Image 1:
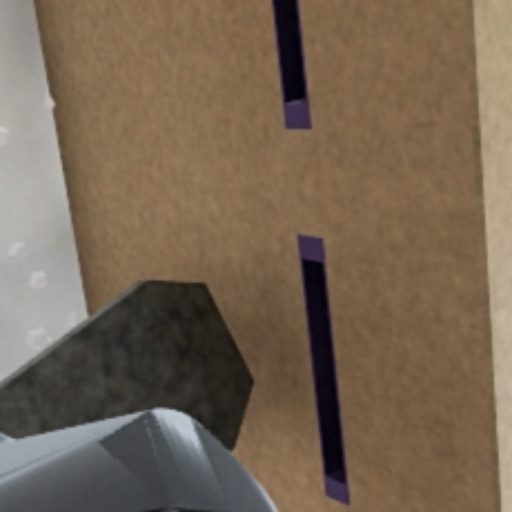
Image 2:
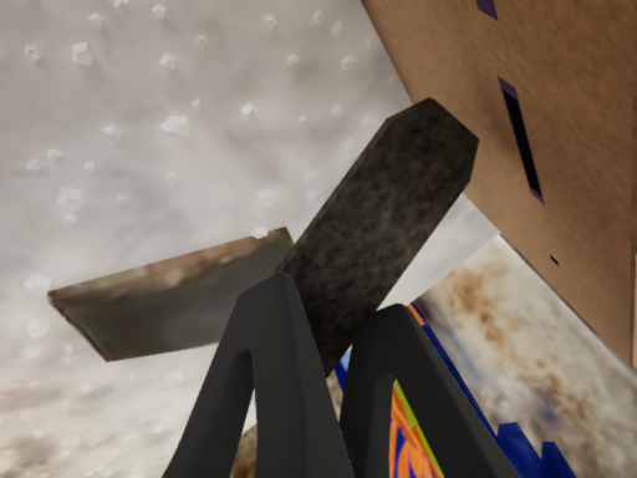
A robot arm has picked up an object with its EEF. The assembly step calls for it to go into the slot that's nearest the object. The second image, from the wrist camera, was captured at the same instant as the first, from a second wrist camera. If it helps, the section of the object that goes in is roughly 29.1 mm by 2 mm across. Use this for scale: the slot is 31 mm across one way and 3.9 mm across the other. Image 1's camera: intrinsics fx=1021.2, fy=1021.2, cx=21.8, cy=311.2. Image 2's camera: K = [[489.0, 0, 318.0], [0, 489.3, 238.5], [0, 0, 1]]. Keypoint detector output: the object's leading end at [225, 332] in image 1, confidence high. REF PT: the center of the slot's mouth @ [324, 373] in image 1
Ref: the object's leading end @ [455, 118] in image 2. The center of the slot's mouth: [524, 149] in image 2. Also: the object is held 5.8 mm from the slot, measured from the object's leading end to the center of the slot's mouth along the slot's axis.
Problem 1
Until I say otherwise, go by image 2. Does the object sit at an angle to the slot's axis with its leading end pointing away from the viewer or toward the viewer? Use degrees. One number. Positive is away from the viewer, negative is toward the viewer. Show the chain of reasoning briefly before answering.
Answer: If it were straight, the object would be seen about 78° from end-on
It's seen about 83° from end-on
Its rear end leans 83 - 78 = 5° away from the viewer, so its leading end points toward the viewer
Answer: -5
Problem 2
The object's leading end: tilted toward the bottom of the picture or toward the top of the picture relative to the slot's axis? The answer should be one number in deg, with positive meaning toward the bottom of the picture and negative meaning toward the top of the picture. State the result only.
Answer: -17
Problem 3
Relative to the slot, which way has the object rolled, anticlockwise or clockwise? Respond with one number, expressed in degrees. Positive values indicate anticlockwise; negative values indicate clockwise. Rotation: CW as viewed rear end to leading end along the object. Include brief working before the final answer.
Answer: Across its leading end, its midline runs from [429, 95] to [479, 139]
Matched to the slot, that would run from [433, 97] to [474, 137]
So it's rolled about 9° anticlockwise
Answer: 9
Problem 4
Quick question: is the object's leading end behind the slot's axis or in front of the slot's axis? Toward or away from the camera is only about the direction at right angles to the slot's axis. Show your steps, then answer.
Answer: Image 2: leading end at [455, 118], slot at [524, 149]
Image 1: leading end at [225, 332], slot at [324, 373]
Let g be the gap along the axis, d the offset away from image 2's camera, and s the offset downward in image 2
s ≈ -12.9 mm
In image 2 it looks 6.4 mm out along the axis: 0.96 g + 0.27 d + 0.02 s = 6.4
In image 1 it looks -10.2 mm across the axis (down is positive): 0.41 d + 0.91 s = -10.2
Solving: g = 5.9 mm, d = 3.8 mm
Answer: behind
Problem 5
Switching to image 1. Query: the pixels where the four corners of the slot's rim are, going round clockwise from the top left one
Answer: [301, 258], [323, 262], [346, 485], [325, 475]
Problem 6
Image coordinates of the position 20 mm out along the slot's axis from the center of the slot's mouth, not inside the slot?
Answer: [199, 423]
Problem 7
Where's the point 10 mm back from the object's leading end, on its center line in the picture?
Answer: [178, 373]
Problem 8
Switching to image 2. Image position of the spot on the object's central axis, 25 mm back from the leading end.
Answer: [382, 219]
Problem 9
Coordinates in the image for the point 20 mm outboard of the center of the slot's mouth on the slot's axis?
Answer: [438, 212]
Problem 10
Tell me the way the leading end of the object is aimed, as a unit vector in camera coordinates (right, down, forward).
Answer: [0.56, -0.80, -0.22]
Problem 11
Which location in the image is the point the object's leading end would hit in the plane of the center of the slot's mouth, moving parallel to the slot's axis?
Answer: [479, 100]
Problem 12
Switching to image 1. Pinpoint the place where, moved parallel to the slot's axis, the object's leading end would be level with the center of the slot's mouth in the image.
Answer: [258, 320]
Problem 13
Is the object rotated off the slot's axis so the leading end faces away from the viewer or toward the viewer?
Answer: away
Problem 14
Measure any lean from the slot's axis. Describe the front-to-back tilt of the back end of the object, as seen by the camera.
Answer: Leaning toward the camera
